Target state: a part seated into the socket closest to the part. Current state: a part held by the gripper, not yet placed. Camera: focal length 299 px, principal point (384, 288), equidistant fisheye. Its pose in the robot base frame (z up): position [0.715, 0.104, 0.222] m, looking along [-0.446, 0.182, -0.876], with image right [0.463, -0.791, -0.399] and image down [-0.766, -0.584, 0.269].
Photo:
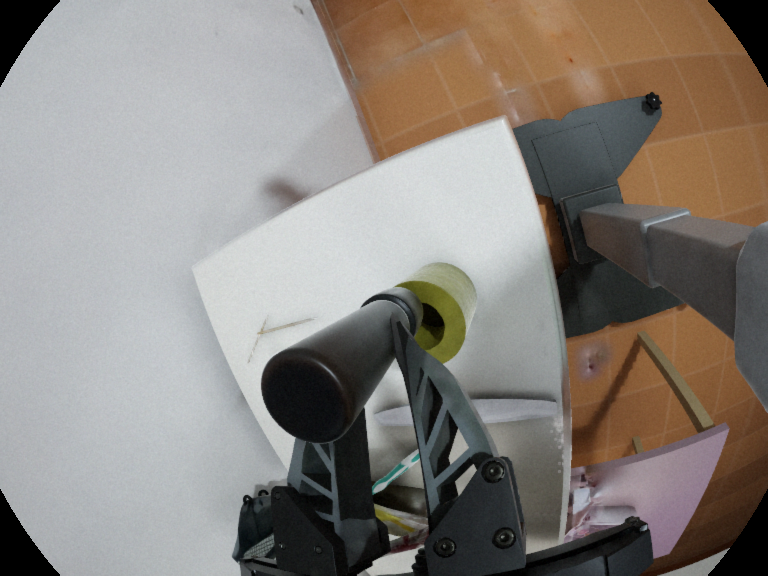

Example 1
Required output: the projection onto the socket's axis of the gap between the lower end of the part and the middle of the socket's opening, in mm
4.9
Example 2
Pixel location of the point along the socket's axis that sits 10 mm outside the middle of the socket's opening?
(413, 333)
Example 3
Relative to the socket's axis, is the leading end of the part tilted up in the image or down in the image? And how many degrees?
10.4° down
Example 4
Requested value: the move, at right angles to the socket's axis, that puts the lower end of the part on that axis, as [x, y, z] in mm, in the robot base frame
[-2.7, -15.2, 0.0]
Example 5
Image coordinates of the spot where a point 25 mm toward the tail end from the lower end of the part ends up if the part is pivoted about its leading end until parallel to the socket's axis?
(382, 327)
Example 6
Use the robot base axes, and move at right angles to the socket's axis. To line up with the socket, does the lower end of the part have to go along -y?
Yes
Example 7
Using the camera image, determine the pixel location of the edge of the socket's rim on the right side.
(444, 330)
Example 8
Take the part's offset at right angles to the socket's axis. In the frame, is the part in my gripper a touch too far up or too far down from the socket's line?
up
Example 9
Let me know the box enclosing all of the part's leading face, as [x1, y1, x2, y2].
[374, 287, 423, 335]
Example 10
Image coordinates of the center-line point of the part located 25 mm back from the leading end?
(389, 320)
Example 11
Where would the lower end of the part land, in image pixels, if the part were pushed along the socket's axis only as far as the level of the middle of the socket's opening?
(401, 309)
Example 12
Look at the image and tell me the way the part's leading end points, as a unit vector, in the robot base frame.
[-0.24, 0.05, -0.97]
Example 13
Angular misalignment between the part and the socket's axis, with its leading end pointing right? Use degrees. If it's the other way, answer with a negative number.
-9.2
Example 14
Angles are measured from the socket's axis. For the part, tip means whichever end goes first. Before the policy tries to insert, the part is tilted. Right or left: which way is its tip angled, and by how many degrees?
Left, 9.2 degrees
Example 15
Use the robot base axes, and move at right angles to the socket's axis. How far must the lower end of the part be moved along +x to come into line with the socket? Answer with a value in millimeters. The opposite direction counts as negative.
-2.7
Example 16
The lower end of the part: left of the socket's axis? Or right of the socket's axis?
Left
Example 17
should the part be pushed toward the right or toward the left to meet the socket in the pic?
toward the right
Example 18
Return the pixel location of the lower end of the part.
(398, 311)
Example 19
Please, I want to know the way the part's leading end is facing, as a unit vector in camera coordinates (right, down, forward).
[0.24, -0.11, 0.96]
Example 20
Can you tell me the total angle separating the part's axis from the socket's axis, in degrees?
14.0
